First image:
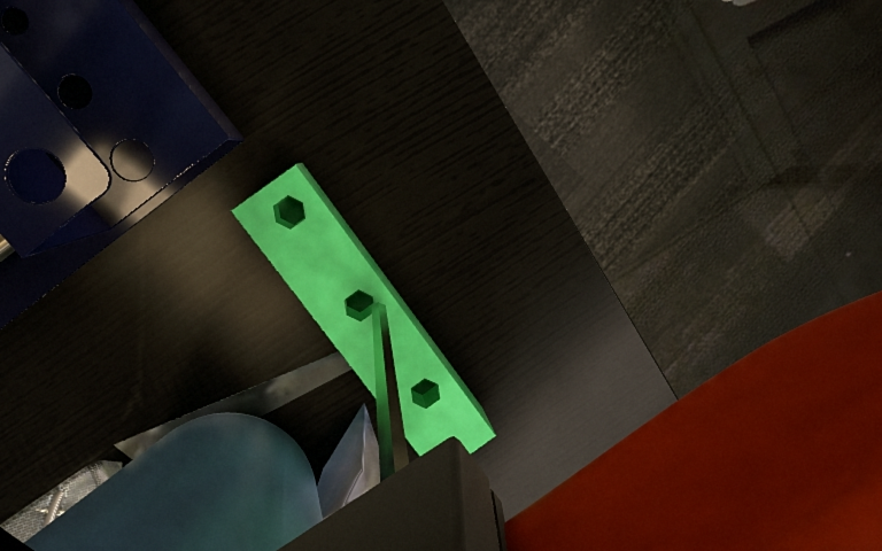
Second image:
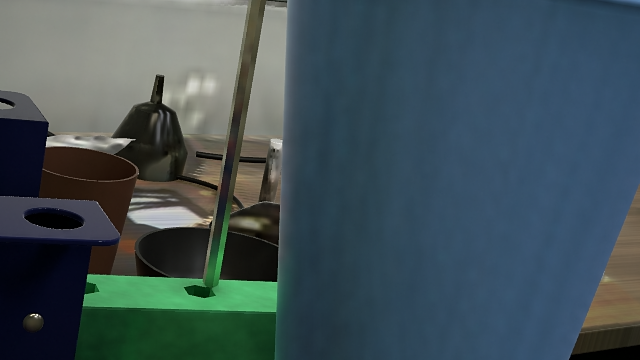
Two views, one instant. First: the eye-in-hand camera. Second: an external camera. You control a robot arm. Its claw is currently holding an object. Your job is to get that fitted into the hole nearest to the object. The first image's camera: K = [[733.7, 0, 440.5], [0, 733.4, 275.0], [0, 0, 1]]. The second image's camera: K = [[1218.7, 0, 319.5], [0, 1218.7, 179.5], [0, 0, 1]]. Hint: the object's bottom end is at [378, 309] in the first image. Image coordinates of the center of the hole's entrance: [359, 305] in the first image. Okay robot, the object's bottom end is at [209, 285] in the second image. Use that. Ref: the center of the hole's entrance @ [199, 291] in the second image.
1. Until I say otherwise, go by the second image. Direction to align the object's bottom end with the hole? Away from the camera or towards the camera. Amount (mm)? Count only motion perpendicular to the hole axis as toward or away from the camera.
Towards, 5.0 mm
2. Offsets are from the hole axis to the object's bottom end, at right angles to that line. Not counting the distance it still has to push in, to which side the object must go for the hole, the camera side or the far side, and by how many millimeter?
To the camera side, 5.0 mm.
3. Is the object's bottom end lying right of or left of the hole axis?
Right
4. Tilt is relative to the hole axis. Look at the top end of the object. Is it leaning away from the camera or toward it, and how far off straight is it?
Away from the camera, 2 degrees
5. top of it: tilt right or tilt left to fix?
right
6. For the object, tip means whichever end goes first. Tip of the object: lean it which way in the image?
Left
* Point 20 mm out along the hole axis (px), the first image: [360, 321]
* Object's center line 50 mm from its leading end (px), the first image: [392, 348]
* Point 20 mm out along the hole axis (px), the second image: [212, 223]
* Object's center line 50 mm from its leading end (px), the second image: [235, 112]
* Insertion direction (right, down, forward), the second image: [-0.19, 0.94, 0.27]
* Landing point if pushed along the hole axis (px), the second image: [209, 286]
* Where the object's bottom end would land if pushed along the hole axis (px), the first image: [378, 309]
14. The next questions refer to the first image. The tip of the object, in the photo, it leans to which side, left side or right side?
left
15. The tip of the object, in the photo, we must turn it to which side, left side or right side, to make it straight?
right
